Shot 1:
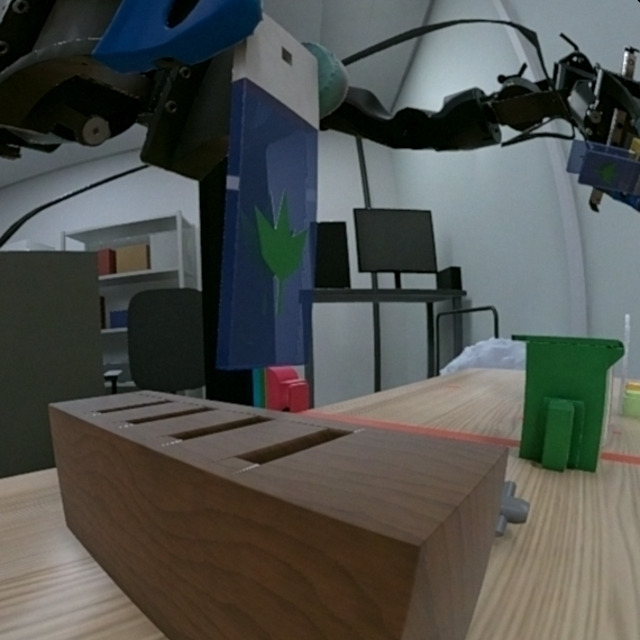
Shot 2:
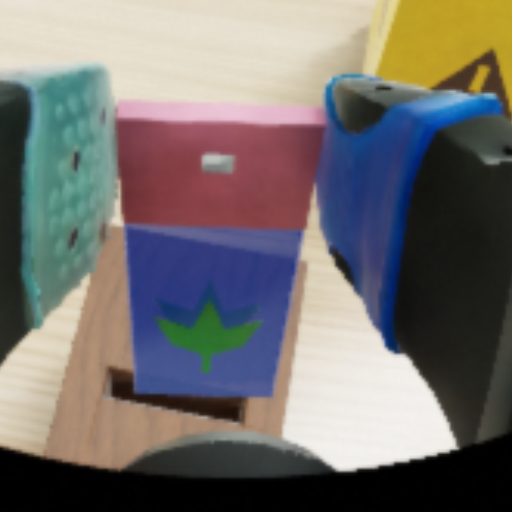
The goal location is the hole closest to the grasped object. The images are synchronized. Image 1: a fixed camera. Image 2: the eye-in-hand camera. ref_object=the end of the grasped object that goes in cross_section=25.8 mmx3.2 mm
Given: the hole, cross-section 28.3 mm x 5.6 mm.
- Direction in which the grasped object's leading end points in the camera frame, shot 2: [-0.02, 0.62, 0.78]
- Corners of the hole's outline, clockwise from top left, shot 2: x=108, y=368, x=246, y=395, x=241, y=424, x=101, y=396
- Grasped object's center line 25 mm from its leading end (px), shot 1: x=275, y=236
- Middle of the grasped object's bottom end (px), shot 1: x=267, y=366
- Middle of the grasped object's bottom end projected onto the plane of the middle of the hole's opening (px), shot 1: x=269, y=446
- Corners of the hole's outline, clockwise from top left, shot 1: x=235, y=456, x=330, y=428, x=353, y=432, x=259, y=463
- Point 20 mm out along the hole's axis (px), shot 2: x=178, y=359
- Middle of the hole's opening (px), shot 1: x=300, y=443
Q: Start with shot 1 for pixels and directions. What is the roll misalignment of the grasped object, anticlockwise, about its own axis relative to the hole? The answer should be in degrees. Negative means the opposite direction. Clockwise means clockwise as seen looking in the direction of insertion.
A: 8.7
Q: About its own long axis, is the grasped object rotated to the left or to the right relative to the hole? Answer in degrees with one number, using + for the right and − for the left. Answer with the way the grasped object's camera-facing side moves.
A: 8.7
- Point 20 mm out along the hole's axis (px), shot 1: x=298, y=343
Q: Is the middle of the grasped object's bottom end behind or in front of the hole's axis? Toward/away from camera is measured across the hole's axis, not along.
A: In front
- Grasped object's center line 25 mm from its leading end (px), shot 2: x=208, y=321
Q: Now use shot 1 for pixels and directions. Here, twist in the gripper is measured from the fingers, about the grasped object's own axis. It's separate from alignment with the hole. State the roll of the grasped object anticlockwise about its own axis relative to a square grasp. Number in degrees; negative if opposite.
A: -0.2
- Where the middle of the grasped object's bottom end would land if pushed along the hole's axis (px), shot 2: x=199, y=415
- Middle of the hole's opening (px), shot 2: x=174, y=396
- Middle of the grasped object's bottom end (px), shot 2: x=204, y=388
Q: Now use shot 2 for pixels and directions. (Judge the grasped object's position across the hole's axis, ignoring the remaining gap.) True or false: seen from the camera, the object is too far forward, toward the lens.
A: True
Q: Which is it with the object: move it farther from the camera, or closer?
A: Move it farther from the camera, 3.4 mm.
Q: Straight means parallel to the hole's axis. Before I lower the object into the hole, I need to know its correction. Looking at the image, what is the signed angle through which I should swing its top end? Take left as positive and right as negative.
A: -3.0°
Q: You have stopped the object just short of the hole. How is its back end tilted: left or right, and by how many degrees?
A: Left, 3.0°
